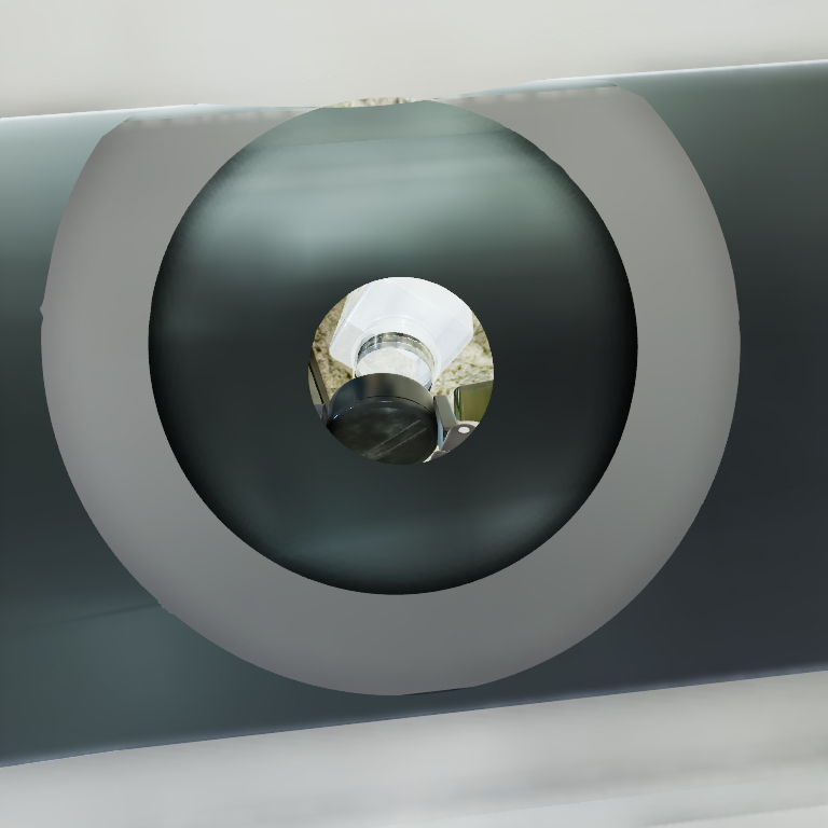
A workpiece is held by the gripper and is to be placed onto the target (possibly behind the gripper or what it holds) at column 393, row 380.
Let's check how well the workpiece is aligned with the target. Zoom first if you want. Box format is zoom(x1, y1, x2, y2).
zoom(280, 270, 470, 460)
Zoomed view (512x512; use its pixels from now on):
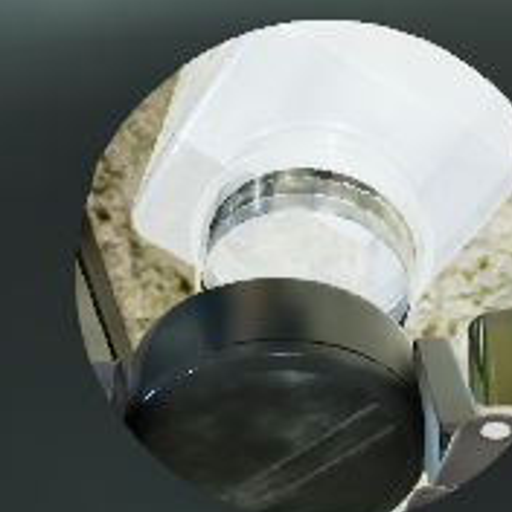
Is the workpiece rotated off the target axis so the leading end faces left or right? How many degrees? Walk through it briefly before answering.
Leading end at x=275, y=385
10 mm back along its center line: x=276, y=424
If it were straight, that would be at x=269, y=423
The difference has a component of 7.5 px right
At about 5.47 px/mm, that's 7.5 / 5.47 = 1.4 mm
Its rear end leans asin(1.4 / 10) = 8° that way, so its leading end points left
Answer: Left, 8 degrees
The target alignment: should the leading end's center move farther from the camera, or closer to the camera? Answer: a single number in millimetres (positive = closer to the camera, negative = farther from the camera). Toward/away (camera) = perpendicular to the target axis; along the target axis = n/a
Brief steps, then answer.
Leading end at x=275, y=385, target at x=305, y=296
Gap along the axis ≈ 34.6 mm
Pushed straight on, it lands at x=293, y=271
Its miss has a component of 23.1 px closer to the camera
Scale that way ≈ 3.56 px/mm
Offset = 23.1 / 3.56 = 6.5 mm
Answer: -6.5
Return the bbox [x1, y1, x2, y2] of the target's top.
[194, 203, 418, 376]
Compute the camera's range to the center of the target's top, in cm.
22.7 cm
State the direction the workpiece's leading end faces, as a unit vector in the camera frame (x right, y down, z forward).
[-0.08, -0.72, 0.69]
